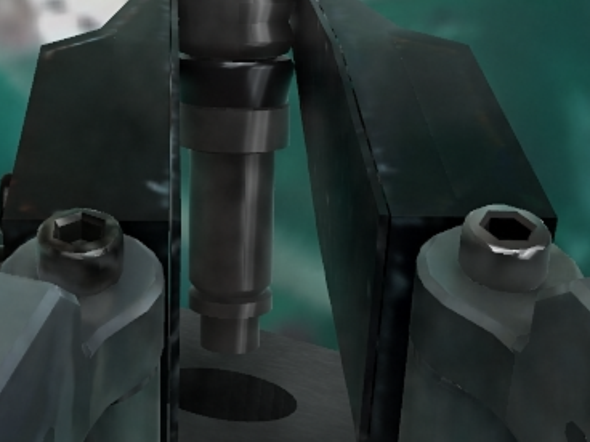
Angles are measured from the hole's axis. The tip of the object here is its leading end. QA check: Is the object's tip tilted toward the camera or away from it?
The tip is tilted 2° away from the camera.

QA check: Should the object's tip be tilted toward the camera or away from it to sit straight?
The tip should be tilted 2° toward the camera.

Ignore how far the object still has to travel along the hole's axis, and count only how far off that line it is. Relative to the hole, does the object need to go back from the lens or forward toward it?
Back from the lens, 1.7 mm.

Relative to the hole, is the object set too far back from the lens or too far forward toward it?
Too far forward toward the lens, 1.7 mm.

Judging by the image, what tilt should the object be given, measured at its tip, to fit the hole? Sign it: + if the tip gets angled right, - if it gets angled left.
-6°
